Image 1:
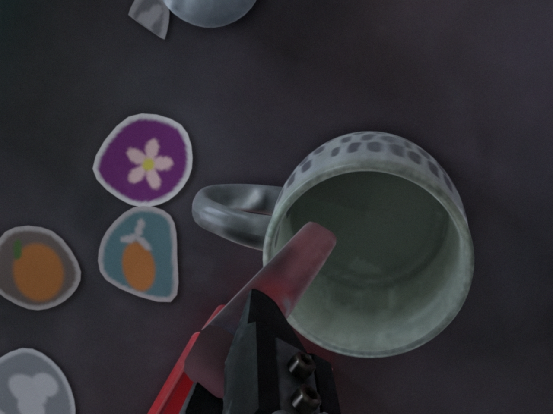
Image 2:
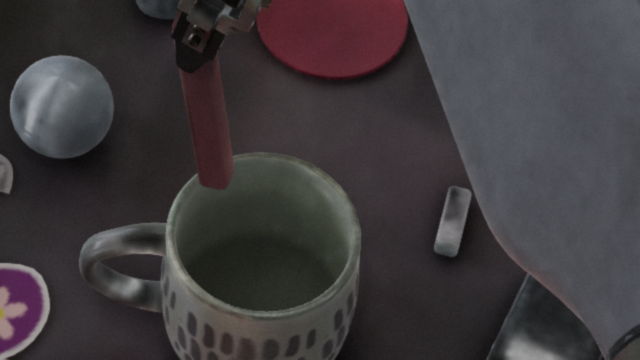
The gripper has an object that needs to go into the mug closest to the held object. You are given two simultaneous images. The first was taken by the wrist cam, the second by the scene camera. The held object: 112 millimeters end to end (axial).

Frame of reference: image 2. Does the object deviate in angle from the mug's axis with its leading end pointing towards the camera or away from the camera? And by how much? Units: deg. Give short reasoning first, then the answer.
If it were straight, the object would be seen about 33° from end-on
It's seen about 36° from end-on
Its rear end leans 36 - 33 = 3° away from the camera, so its leading end points towards the camera
Answer: towards, 3°
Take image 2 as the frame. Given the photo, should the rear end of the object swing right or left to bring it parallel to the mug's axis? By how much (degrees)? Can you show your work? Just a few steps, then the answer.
Leading end at (216, 174)
50 mm back along its center line: (206, 110)
If it were straight, that would be at (219, 114)
The difference has a component of 13.9 px left
At about 2.2 px/mm, that's 13.9 / 2.2 = 6.3 mm
Its rear end leans asin(6.3 / 50) = 7° that way, so its leading end points right
Answer: right, 7°
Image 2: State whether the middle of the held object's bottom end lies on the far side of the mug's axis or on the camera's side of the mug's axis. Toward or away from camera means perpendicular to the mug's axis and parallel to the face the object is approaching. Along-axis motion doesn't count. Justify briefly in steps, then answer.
Image 2: leading end at (216, 174), mug at (264, 232)
Image 1: leading end at (314, 244), mug at (365, 264)
Let g be the gap along the axis, d the offset away from image 2's camera, and s the offset to the right in image 2
s ≈ -24.8 mm
In image 2 it looks 25.5 mm out along the axis: 0.52 g + 0.85 d + 0.02 s = 25.5
In image 1 it looks -7.3 mm out along the axis: 0.36 g - 0.91 d + 0.22 s = -7.3
Solving: g = 28.3 mm, d = 13.2 mm
Answer: far side
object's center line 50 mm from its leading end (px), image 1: (284, 281)
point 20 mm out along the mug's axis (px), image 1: (365, 281)
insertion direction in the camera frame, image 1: [0.15, -0.27, 0.95]
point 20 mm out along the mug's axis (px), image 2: (266, 210)
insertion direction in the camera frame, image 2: [-0.08, 0.54, 0.84]
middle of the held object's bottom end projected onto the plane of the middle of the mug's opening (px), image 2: (215, 206)
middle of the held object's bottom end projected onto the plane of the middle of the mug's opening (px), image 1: (320, 223)
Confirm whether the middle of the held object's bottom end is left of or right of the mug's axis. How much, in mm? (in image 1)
left, 23.0 mm
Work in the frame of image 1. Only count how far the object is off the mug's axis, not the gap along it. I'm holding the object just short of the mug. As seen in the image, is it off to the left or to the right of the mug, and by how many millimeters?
To the left, 23.0 mm
